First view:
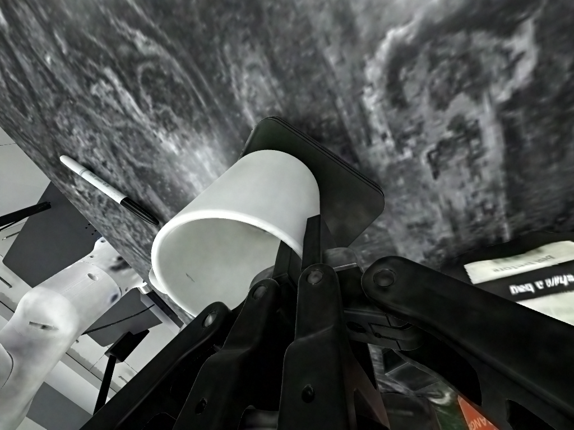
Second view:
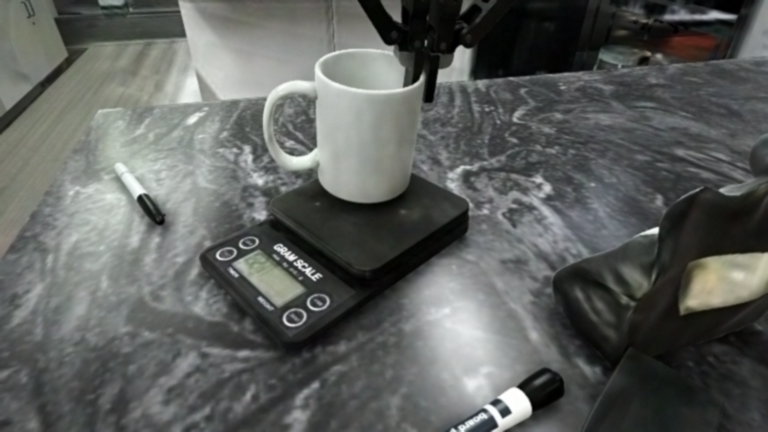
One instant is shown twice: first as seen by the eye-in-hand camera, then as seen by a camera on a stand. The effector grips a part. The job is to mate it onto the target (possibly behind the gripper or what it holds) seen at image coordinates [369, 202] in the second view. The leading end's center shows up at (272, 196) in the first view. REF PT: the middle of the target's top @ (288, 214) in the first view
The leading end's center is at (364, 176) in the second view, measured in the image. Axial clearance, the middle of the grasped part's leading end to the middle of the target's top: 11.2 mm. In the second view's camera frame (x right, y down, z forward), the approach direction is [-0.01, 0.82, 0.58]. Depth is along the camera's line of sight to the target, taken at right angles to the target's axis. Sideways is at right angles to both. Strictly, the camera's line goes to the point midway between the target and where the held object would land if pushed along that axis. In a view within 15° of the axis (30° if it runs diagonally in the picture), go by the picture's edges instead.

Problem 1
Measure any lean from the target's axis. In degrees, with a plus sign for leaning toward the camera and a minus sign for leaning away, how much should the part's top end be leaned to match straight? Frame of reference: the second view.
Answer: -5°
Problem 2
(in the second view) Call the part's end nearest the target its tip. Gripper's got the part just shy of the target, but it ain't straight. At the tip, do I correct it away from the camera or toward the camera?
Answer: Toward
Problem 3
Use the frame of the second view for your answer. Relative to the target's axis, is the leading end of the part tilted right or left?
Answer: Left
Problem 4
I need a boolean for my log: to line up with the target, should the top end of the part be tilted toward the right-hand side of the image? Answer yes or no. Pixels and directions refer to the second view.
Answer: no
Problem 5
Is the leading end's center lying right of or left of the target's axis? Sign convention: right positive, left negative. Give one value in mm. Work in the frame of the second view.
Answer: -4.6
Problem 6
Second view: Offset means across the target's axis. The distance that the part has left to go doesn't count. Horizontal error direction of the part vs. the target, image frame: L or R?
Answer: L
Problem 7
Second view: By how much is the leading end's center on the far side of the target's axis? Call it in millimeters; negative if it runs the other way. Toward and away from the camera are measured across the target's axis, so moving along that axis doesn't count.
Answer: 24.5
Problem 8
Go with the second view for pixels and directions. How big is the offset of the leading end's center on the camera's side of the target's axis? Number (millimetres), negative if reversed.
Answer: -24.5
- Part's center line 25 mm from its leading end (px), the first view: (265, 211)
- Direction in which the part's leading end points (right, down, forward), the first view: [0.13, -0.51, 0.85]
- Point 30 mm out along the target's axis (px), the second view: (369, 171)
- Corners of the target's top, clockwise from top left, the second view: (262, 201), (372, 152), (477, 203), (365, 276)
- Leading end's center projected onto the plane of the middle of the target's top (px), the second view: (364, 187)
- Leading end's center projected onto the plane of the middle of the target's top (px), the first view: (275, 191)
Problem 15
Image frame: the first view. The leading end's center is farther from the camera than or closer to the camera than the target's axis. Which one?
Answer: Closer
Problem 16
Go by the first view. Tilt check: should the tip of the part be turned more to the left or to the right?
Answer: right
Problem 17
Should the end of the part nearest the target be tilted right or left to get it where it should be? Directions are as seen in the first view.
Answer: right
